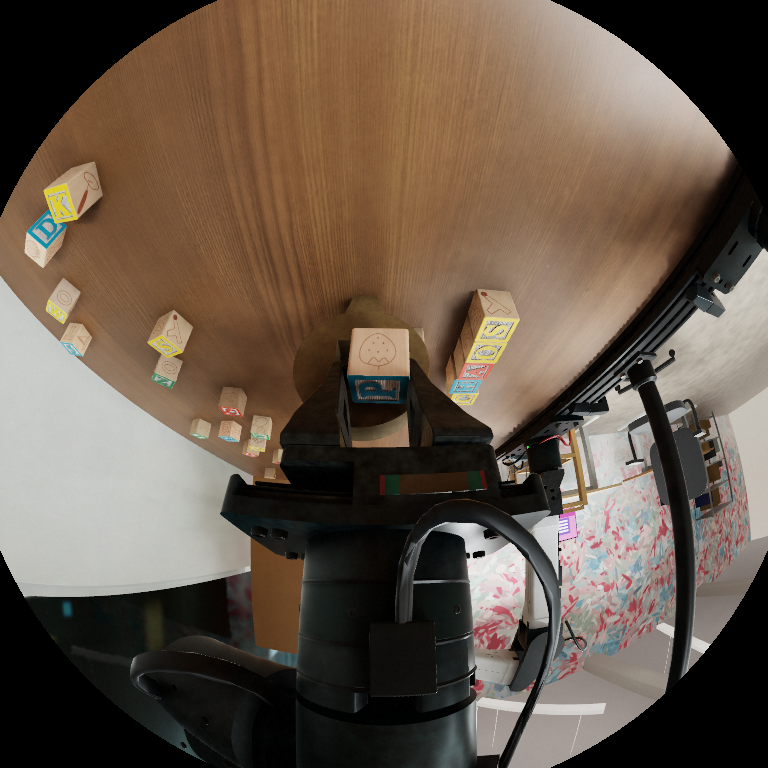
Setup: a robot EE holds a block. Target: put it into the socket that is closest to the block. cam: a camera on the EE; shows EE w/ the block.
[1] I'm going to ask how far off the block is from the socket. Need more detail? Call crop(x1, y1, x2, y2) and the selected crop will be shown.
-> crop(310, 330, 490, 510)
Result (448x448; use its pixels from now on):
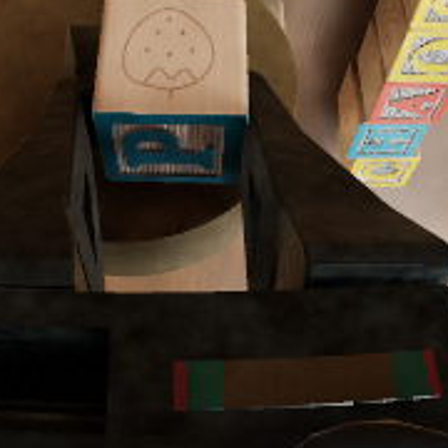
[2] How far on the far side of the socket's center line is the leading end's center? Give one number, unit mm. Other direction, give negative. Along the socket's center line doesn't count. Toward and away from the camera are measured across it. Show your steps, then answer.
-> Leading end at [174, 125], socket at [125, 77]
Gap along the axis ≈ 7.5 mm
Pushed straight in, it lands at [175, 141]
Its miss has a component of 67.7 px toward the camera
Scale that way ≈ 3.41 px/mm
Offset = 67.7 / 3.41 = 19.9 mm
Answer: -19.9
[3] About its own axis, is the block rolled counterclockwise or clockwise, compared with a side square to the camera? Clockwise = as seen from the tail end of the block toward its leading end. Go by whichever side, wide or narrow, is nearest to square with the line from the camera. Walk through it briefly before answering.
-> Across its leading end, its midline runs from [111, 124] to [238, 127]
Square to the camera, that would run from [111, 128] to [238, 123]
So it's rolled about 3° clockwise
Answer: clockwise
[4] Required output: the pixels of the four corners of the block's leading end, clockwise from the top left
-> [116, 72], [237, 74], [239, 184], [106, 181]
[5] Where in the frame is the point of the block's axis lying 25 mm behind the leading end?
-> [172, 64]
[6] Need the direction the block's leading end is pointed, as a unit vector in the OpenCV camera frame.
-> [0.01, 0.50, 0.87]
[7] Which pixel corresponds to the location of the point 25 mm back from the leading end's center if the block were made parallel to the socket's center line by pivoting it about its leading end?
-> [172, 66]
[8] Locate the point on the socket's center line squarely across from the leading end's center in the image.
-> [123, 61]
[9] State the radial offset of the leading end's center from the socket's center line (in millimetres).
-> 22.7 mm
